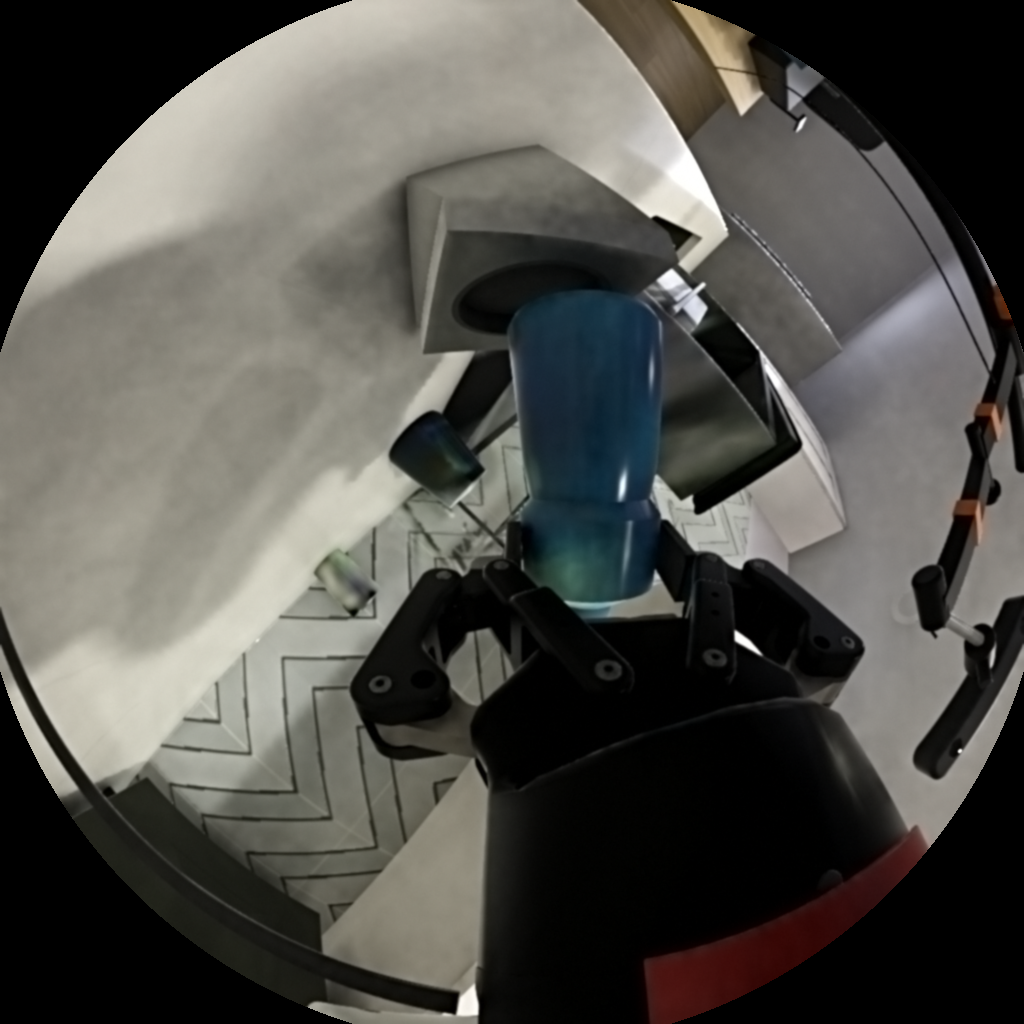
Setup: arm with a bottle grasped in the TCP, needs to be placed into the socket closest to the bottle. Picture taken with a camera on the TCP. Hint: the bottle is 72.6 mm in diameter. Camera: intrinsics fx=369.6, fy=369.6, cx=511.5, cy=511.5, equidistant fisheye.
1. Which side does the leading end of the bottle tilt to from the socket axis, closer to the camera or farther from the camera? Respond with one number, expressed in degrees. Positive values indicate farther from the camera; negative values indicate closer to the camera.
-1

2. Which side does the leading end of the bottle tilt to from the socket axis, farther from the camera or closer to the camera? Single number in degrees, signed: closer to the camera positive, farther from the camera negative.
1

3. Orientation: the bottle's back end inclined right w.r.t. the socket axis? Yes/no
no

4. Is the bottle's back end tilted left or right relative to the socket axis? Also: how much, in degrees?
left, 8°

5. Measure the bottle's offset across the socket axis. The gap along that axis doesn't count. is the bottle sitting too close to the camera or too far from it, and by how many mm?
too close to the camera, 3.2 mm

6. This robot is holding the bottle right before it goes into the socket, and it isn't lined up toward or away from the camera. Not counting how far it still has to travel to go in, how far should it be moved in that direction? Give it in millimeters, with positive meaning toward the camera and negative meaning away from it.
-3.2 mm
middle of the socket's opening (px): (532, 304)
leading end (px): (584, 321)
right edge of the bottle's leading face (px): (656, 322)
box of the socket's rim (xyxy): [457, 264, 605, 334]
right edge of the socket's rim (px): (605, 292)
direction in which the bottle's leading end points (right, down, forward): [-0.02, -0.99, -0.11]
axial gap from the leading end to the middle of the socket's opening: 15.9 mm
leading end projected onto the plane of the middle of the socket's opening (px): (578, 293)
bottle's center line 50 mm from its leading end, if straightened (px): (604, 423)
